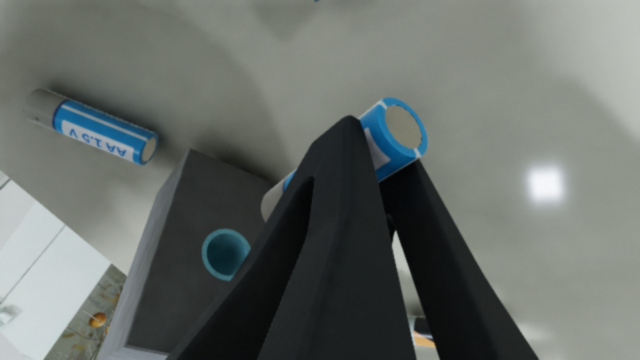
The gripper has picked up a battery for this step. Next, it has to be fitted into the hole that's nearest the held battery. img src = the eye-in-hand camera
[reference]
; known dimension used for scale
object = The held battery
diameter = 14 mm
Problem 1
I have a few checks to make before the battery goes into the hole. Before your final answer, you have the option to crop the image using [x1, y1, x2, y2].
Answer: [140, 40, 440, 340]
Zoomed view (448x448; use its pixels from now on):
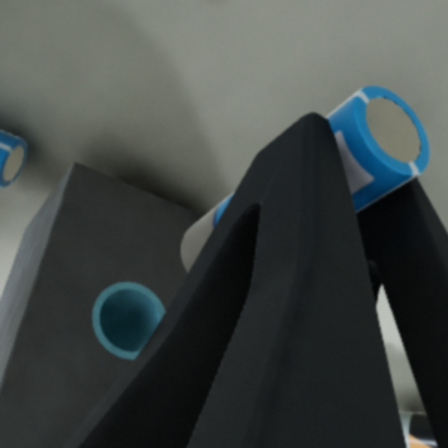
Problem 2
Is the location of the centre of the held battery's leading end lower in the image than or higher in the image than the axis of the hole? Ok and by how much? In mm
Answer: 1.9 mm higher
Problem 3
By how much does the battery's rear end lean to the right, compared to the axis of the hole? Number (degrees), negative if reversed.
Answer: 0
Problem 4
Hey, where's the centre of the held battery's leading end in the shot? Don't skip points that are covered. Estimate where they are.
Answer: x=209, y=259
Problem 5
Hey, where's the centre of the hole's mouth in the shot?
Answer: x=130, y=319
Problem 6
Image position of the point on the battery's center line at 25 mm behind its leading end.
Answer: x=285, y=205
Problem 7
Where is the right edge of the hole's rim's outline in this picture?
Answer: x=160, y=325
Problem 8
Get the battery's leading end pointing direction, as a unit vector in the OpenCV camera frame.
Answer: [-0.56, 0.41, 0.72]
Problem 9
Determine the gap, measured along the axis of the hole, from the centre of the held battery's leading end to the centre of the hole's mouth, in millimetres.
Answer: 34.5
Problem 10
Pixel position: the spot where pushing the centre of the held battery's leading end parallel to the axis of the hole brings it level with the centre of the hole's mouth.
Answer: x=135, y=312
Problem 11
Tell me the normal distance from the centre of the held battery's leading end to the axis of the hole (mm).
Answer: 2.2
